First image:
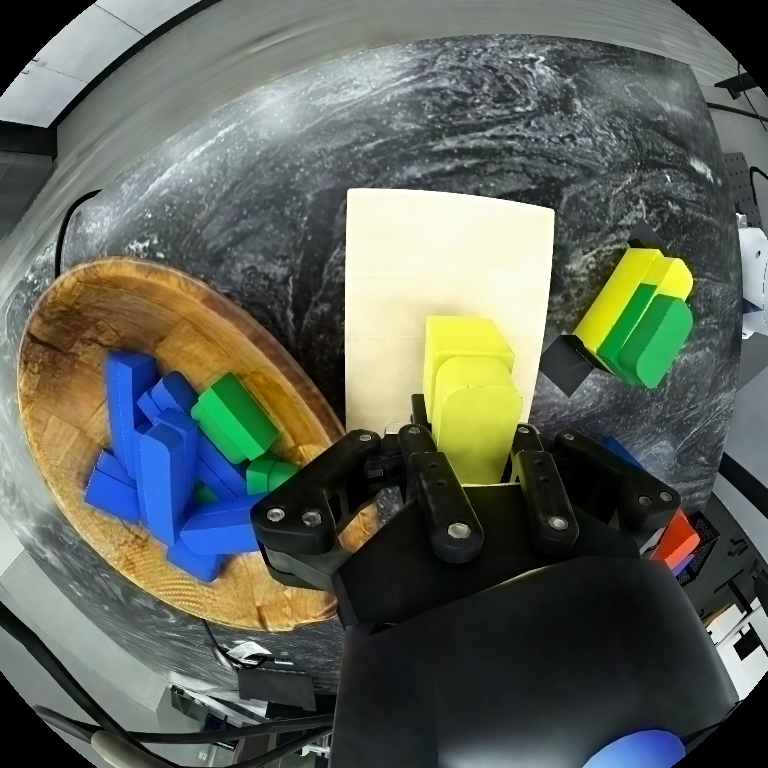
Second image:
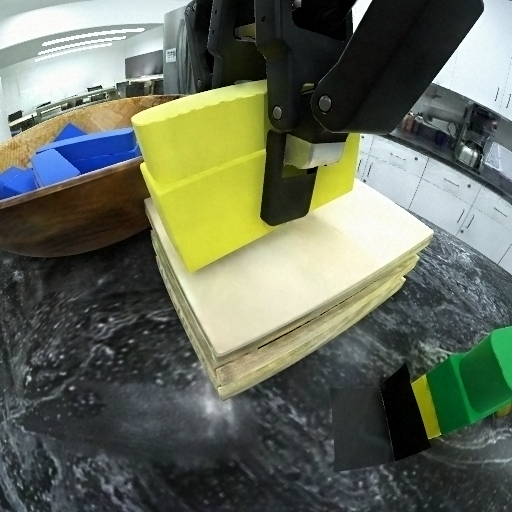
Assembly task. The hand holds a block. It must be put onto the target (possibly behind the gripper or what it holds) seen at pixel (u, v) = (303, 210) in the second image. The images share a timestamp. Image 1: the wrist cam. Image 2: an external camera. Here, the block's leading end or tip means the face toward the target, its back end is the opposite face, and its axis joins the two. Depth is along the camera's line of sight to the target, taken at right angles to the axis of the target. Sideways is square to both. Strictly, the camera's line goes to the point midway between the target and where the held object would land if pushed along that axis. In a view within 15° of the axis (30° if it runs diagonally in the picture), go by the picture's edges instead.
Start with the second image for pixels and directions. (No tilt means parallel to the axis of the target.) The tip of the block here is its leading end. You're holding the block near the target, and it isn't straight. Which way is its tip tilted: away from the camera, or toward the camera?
away
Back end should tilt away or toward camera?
away
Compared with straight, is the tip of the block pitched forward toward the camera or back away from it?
The tip is pitched back away from the camera.
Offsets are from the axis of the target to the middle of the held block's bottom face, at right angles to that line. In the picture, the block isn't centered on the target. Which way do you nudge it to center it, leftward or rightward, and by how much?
Rightward, 19.7 mm
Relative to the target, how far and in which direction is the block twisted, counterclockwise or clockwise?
It's twisted 2° counterclockwise.
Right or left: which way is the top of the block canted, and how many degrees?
Left, 8 degrees
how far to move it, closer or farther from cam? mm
farther, 21.7 mm
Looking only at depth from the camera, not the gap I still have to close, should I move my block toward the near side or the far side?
Toward the far side.
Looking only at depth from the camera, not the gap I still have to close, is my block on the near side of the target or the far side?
It's on the near side.
